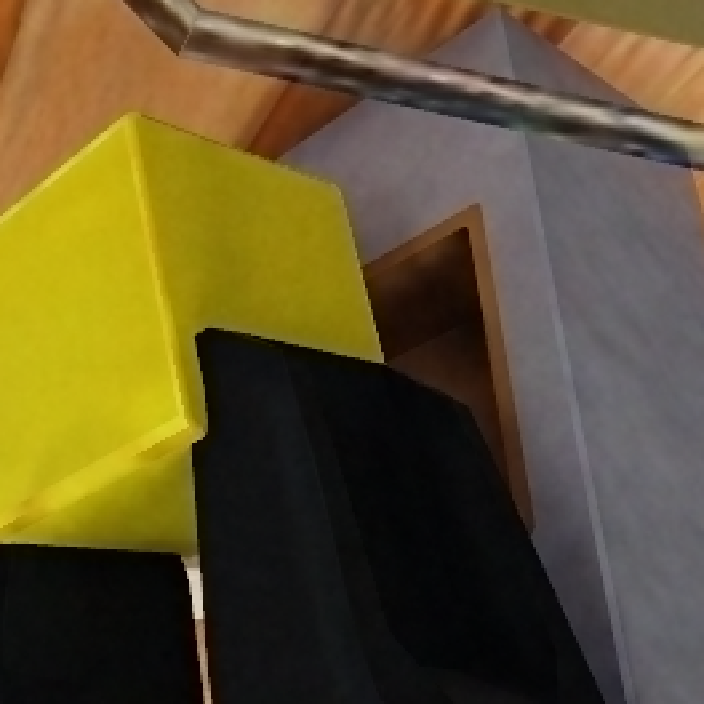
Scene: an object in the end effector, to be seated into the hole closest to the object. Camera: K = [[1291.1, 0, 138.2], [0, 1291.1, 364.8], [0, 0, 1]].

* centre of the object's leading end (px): [267, 378]
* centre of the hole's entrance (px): [367, 419]
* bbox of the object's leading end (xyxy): [150, 182, 416, 562]
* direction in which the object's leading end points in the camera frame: [0.75, 0.14, 0.64]
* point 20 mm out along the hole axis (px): [231, 367]
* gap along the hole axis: 15.3 mm
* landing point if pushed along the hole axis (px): [370, 417]
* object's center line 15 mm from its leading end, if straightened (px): [153, 334]
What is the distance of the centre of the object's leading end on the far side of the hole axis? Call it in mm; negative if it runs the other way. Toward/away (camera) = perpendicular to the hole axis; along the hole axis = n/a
-0.3
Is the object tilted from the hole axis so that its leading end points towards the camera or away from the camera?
away
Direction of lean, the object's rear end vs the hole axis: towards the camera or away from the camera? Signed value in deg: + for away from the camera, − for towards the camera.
-7
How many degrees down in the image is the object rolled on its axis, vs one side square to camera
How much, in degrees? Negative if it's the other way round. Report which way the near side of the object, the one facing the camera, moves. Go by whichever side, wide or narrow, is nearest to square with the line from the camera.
-31
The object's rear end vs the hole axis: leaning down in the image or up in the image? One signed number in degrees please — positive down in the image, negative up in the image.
7
